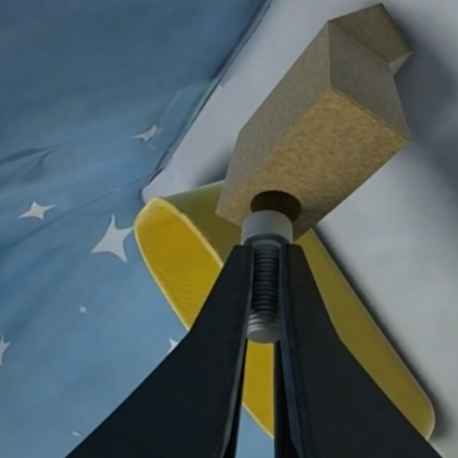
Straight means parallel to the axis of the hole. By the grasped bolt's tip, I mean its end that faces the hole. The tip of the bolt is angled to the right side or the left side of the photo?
It is angled to the left side.

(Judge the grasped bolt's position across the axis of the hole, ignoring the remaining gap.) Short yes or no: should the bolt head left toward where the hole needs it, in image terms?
No

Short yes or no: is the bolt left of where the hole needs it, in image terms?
Yes

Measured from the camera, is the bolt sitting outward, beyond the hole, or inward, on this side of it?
Outward
